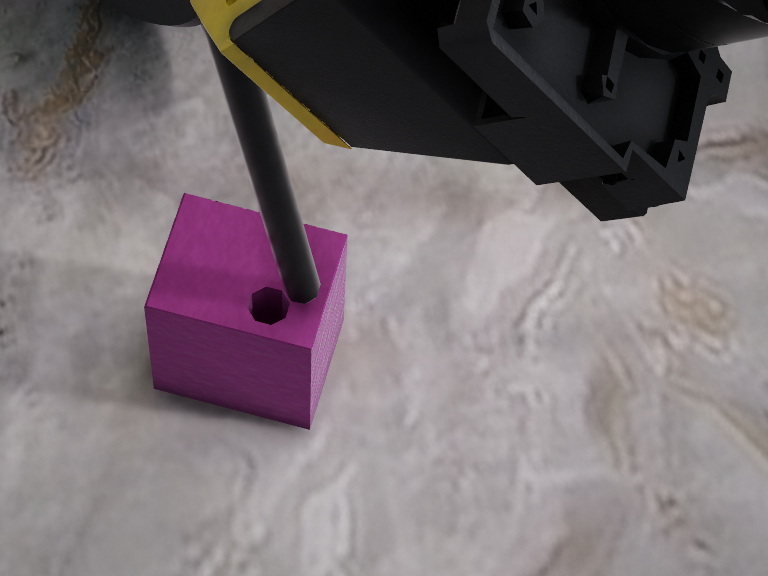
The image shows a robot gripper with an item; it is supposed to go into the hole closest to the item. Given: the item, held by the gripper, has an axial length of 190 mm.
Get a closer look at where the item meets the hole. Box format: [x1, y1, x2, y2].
[240, 210, 410, 380]
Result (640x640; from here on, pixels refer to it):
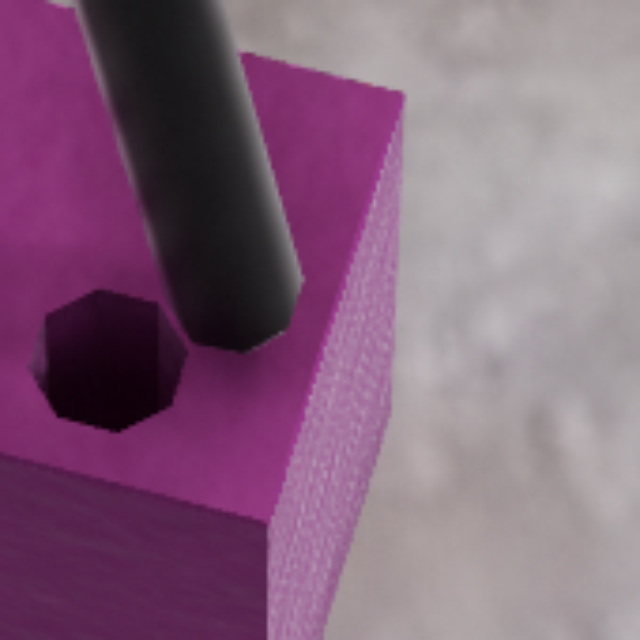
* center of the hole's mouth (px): [108, 360]
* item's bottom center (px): [239, 306]
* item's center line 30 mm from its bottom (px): [170, 74]
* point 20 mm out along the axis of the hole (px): [105, 217]
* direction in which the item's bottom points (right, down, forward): [0.11, 0.46, 0.88]
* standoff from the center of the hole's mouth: 3.1 mm
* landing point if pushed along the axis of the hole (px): [239, 327]
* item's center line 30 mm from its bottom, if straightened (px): [241, 86]
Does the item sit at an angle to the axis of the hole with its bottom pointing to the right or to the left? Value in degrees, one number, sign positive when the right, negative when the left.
+8
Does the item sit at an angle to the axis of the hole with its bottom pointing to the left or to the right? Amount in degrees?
right, 8°
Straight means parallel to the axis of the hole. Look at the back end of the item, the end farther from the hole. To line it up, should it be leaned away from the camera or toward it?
Toward it
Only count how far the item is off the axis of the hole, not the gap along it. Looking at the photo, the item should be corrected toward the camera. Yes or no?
Yes
